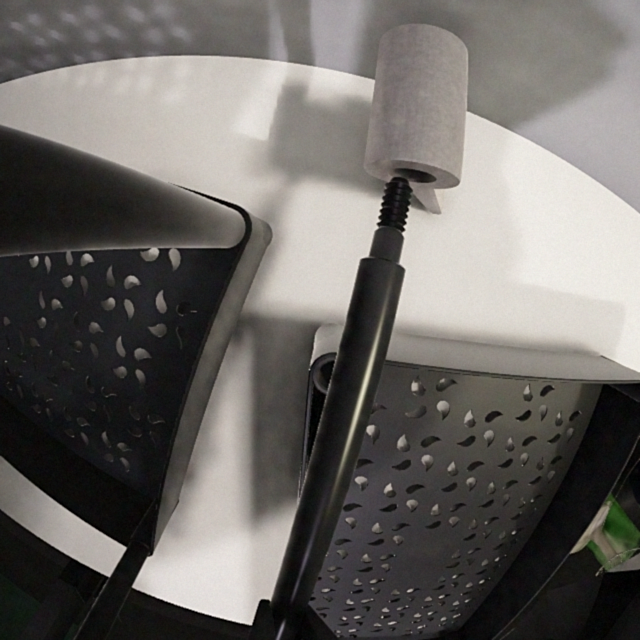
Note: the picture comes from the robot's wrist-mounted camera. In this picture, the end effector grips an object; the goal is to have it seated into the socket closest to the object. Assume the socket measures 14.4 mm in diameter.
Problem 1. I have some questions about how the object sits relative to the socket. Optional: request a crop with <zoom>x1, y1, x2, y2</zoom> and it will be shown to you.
<zoom>310, 140, 500, 330</zoom>
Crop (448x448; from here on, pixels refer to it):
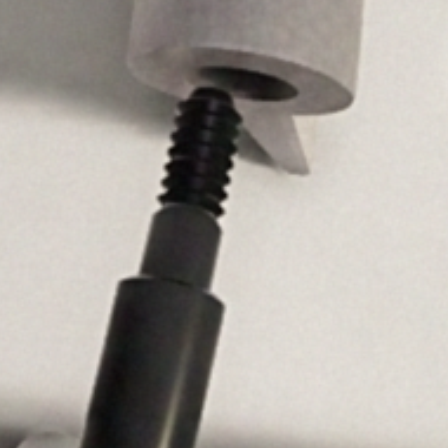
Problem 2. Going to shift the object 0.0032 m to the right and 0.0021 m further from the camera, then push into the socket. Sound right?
No. Swing the object's tail end 3 deg to the right and 14 deg further from the camera, pivoting on its leading end. Then make that move, and guide it straight in.
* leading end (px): (212, 97)
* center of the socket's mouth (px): (240, 84)
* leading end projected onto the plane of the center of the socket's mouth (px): (215, 76)
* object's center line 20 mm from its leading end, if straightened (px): (189, 258)
